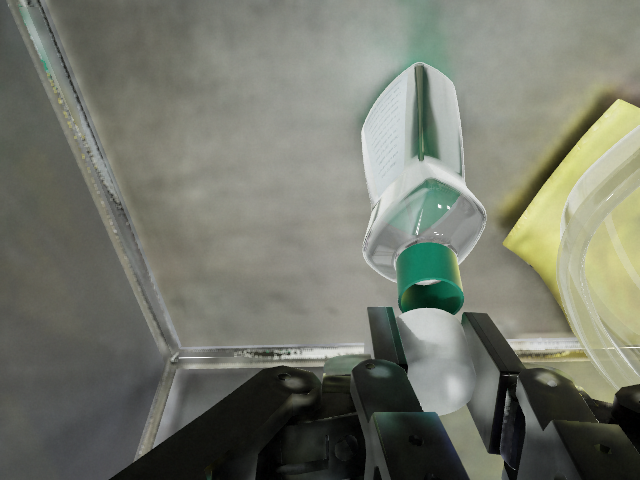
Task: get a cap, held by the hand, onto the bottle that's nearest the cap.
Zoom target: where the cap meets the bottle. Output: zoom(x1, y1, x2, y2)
zoom(320, 220, 520, 420)
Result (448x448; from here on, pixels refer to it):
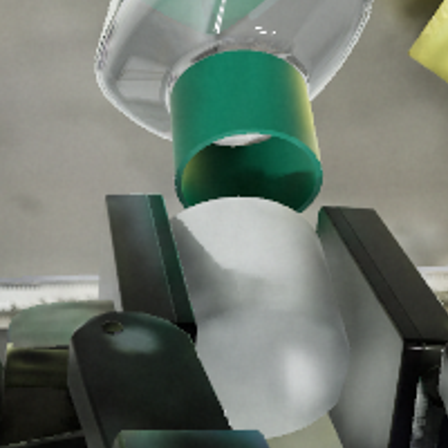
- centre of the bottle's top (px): (248, 181)
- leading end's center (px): (231, 264)
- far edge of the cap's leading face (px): (239, 326)
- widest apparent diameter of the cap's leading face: 183 px
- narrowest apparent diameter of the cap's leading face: 130 px
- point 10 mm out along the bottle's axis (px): (255, 236)
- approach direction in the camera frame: [0.05, -0.65, 0.76]
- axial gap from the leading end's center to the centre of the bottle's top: 17.2 mm
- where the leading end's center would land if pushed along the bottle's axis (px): (221, 166)
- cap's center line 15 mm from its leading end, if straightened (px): (241, 363)
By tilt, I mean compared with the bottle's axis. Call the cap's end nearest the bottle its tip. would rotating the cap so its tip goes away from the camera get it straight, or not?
no
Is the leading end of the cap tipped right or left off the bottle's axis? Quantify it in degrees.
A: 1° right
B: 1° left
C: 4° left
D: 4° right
C
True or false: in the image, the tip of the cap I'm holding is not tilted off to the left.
False
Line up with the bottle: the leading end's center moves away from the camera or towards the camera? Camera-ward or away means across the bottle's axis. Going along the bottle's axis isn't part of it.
away
